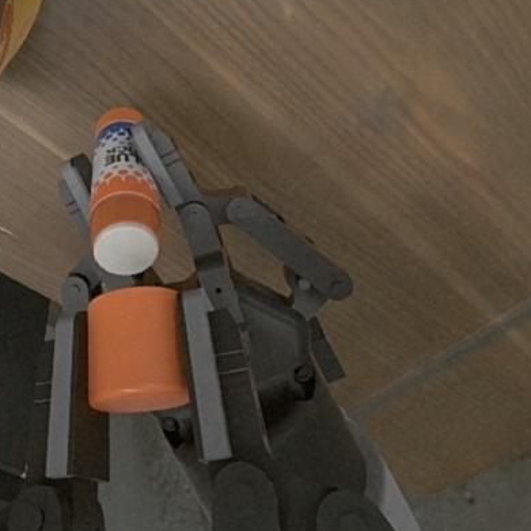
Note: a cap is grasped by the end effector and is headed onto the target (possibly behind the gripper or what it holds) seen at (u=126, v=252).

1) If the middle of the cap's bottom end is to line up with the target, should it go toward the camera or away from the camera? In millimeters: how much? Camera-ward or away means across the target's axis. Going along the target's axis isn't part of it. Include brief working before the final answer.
Leading end at (137, 305), target at (126, 252)
Gap along the axis ≈ 30.8 mm
Pushed straight on, it lands at (132, 234)
Its miss has a component of 17.7 px toward the camera
Scale that way ≈ 2.27 px/mm
Offset = 17.7 / 2.27 = 7.8 mm
=> away, 7.8 mm

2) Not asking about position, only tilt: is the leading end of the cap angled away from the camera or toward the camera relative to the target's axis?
toward
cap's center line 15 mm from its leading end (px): (141, 362)
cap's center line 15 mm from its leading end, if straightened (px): (140, 351)
